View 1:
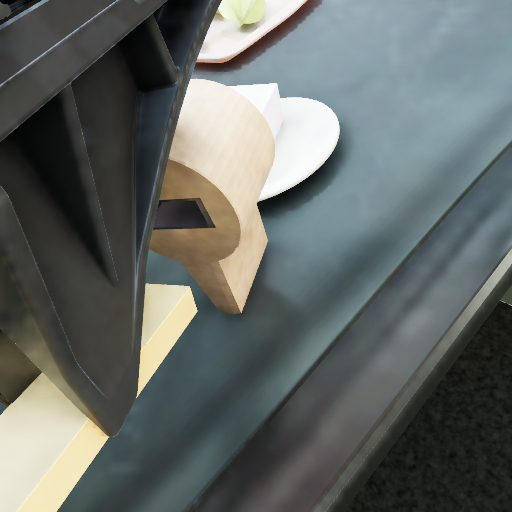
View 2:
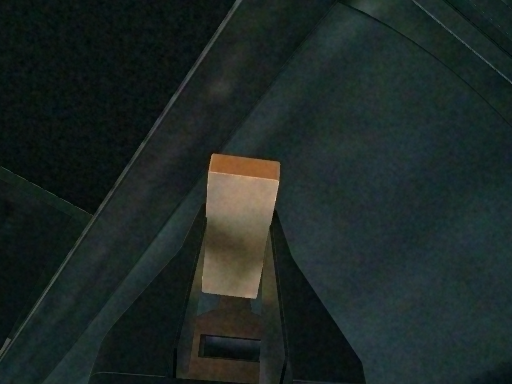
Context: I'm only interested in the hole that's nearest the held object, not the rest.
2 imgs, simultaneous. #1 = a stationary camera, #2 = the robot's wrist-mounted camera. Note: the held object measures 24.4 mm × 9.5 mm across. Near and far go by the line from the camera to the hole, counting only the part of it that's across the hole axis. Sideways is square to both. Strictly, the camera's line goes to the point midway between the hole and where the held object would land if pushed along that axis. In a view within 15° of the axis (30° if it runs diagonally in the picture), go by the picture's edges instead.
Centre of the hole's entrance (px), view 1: (169,214)
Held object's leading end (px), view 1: (162,295)
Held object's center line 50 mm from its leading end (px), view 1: (61,418)
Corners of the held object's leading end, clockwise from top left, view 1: (127,282), (191,285), (198,310), (136,305)
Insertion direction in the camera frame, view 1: [0.28, -0.75, 0.60]
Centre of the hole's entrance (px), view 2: (233,348)
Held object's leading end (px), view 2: (230,286)
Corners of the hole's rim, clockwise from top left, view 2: (205,336), (262,341), (262,361), (203,355)
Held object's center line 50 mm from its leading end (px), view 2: (239,214)
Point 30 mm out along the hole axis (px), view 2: (241,299)
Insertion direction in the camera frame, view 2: [-0.13, 0.86, 0.50]
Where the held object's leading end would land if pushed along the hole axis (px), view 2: (224,331)
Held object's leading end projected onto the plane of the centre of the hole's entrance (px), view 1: (193,234)
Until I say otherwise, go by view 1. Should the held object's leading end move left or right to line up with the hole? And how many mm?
Left, 11 mm
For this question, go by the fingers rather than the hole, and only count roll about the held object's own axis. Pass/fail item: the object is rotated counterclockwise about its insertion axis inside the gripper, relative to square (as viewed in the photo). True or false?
False
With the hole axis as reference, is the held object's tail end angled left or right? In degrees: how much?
Left, 10°
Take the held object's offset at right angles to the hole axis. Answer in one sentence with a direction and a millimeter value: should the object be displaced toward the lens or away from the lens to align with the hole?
It should be displaced 4 mm toward the lens.
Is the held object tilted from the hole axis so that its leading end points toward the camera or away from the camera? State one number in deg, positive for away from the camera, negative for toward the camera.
13
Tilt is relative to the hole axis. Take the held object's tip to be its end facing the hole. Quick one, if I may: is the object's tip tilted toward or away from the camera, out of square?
Away
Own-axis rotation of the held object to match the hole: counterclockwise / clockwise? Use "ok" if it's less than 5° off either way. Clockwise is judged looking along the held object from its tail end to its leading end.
ok
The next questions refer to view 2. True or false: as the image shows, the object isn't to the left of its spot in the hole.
False
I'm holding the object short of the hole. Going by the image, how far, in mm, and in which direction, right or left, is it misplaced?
6 mm, left
